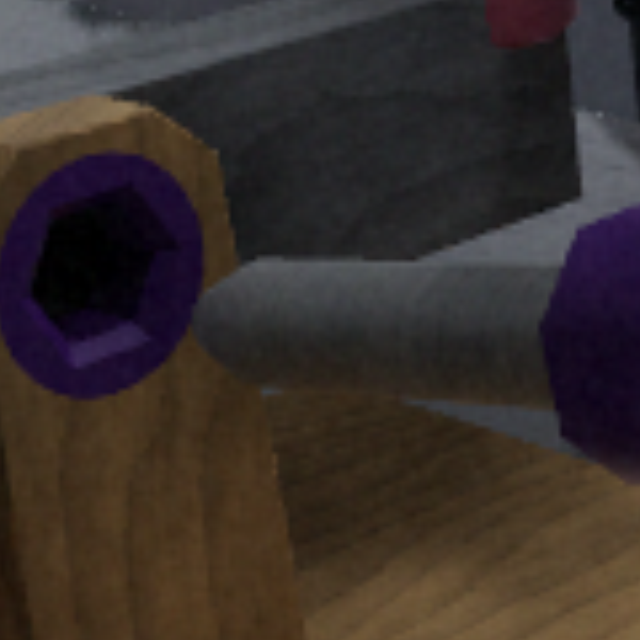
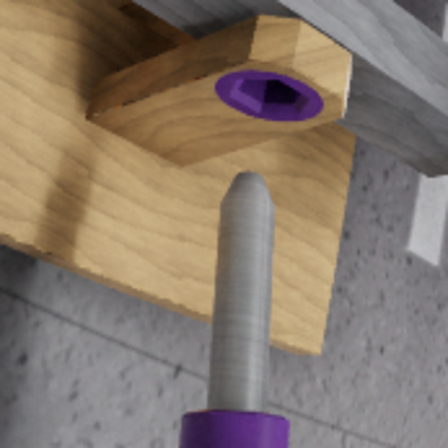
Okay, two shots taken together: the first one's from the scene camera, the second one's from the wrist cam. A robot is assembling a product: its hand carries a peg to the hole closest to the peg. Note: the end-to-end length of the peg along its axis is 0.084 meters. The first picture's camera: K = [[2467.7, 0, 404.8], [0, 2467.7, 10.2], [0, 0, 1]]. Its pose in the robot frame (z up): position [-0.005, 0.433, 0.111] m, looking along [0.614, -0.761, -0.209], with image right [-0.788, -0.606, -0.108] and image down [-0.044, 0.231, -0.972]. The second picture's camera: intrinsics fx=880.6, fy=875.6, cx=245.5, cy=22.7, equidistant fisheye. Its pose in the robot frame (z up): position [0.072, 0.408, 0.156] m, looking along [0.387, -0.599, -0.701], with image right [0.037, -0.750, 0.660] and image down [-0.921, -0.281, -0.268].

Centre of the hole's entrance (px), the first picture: (101, 275)
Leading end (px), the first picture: (215, 320)
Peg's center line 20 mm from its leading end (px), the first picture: (425, 330)
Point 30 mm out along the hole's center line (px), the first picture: (381, 364)
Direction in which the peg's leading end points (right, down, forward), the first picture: [-0.67, 0.06, 0.74]
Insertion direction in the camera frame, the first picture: [-0.65, -0.09, 0.76]
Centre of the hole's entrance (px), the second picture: (269, 96)
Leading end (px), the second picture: (249, 175)
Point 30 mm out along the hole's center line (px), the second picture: (229, 282)
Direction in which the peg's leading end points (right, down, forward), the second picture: [0.05, -0.82, 0.57]
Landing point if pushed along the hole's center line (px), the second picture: (265, 96)
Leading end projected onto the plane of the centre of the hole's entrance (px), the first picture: (99, 283)

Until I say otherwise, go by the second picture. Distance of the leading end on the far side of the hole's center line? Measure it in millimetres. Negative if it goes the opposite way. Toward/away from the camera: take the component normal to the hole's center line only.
0

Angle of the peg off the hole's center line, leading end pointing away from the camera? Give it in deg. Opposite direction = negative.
4

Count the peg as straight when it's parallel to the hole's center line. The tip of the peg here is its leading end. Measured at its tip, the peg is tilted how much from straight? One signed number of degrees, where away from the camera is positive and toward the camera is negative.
+4°

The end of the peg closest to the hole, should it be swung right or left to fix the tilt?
It should be swung right.
